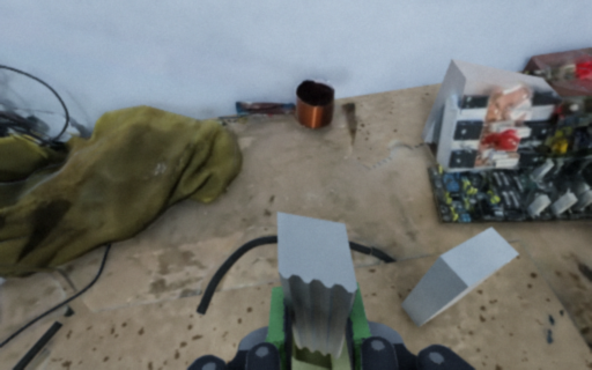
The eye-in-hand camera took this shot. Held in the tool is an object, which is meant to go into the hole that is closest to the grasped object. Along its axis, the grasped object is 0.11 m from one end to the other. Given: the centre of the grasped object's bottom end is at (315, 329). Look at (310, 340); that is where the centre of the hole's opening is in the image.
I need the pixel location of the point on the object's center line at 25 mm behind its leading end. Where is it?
(314, 317)
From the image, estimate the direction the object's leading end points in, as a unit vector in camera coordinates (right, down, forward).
[0.06, 0.65, 0.76]
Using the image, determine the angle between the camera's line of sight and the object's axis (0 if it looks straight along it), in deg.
15
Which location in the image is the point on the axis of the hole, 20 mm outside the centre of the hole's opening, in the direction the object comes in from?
(309, 335)
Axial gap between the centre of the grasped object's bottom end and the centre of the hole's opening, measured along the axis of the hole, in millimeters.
Can't tell exactly when looking along the axis: about 3 to 28 mm. A look from the side would help.
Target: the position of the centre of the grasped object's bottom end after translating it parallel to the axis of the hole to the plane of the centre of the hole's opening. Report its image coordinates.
(315, 335)
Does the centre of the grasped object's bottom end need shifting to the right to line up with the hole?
no
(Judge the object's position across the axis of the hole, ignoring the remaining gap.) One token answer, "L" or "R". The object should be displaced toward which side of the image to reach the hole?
L
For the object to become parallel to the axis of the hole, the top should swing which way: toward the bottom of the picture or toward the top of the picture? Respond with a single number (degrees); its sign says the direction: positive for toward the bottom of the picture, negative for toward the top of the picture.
4
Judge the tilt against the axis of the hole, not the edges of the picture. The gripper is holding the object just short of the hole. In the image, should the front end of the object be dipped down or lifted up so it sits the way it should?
up
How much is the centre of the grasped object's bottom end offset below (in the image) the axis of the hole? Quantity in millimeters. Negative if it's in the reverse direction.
-3.3
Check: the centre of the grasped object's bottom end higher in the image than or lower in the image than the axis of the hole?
higher
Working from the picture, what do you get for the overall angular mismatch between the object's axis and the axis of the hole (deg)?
4
